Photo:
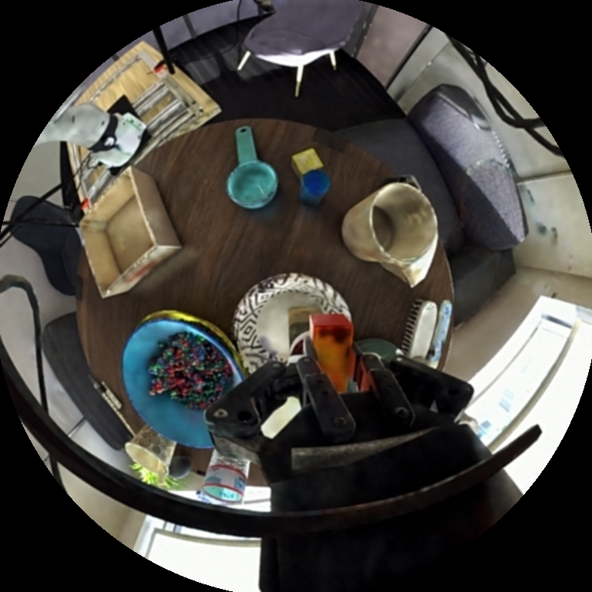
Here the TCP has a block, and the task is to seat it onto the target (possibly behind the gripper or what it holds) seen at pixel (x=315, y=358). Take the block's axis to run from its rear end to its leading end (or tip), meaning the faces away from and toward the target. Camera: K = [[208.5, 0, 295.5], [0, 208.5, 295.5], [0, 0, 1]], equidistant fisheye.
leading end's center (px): x=325, y=346
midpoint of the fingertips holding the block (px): x=327, y=347
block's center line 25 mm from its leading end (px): x=330, y=360
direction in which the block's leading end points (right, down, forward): [-0.02, -0.20, 0.98]
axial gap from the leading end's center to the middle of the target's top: 1.3 mm
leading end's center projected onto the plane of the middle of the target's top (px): x=325, y=345
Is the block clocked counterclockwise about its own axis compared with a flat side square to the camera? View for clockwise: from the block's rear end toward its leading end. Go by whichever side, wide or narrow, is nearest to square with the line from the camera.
no
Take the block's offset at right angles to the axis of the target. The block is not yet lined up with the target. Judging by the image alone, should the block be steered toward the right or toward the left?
Toward the left
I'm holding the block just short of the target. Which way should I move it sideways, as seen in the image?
Left.
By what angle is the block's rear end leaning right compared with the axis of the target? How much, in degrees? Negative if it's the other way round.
-1
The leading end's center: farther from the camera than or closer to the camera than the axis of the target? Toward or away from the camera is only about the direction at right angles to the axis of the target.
closer
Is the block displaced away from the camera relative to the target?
No
